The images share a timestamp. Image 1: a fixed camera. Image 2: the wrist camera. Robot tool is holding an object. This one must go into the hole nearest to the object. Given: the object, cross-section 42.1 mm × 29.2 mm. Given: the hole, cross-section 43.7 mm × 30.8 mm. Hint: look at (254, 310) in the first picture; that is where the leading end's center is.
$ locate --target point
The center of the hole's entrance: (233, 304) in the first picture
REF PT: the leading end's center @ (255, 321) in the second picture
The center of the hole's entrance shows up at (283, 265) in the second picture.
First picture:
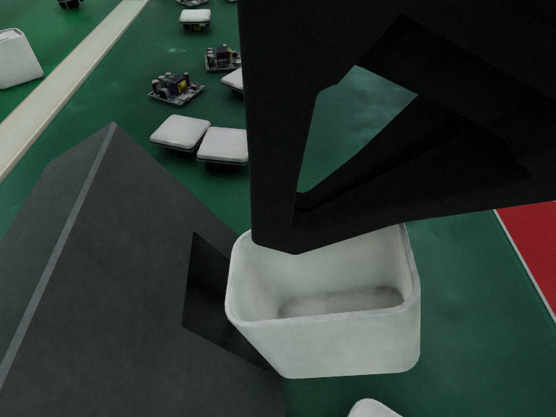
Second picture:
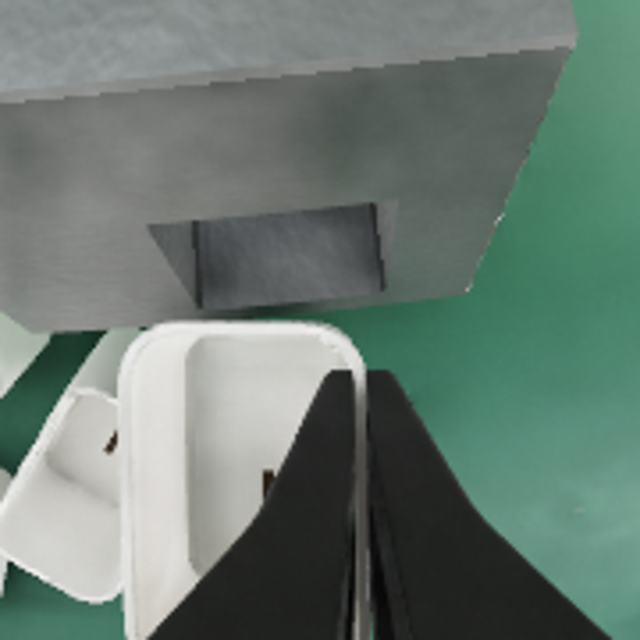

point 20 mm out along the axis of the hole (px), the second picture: (297, 404)
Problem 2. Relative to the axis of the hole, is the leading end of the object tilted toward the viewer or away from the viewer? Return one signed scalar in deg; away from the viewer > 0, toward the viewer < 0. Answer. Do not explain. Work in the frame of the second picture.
-13
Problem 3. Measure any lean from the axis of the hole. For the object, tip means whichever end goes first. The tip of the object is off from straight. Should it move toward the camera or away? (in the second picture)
away
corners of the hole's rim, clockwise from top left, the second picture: (144, 224), (399, 199), (386, 292), (199, 311)
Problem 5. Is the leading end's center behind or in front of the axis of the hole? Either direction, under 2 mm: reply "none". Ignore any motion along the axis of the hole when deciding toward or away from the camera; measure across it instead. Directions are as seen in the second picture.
none
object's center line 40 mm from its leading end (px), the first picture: (391, 295)
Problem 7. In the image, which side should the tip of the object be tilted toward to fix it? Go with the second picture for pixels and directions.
Left
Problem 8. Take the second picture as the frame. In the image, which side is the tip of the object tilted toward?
Right
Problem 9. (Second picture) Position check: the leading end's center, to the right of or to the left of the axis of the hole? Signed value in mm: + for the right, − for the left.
-4.6
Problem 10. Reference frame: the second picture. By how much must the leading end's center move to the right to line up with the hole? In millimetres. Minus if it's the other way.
4.6
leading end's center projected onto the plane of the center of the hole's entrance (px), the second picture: (251, 267)
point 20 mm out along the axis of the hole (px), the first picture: (288, 284)
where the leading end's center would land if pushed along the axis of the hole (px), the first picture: (232, 317)
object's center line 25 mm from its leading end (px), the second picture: (258, 497)
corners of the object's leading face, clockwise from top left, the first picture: (232, 238), (275, 304), (273, 372), (221, 318)
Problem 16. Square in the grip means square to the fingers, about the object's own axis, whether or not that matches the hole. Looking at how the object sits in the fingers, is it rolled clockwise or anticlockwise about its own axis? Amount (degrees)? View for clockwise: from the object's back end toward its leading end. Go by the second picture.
0°
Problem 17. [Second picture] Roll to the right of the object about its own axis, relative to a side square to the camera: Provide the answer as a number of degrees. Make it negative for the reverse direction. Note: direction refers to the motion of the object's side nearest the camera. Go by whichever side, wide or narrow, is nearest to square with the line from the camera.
-5
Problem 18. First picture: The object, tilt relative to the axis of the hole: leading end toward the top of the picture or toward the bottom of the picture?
up
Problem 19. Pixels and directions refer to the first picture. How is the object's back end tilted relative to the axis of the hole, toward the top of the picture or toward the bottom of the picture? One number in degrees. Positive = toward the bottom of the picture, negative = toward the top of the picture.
12
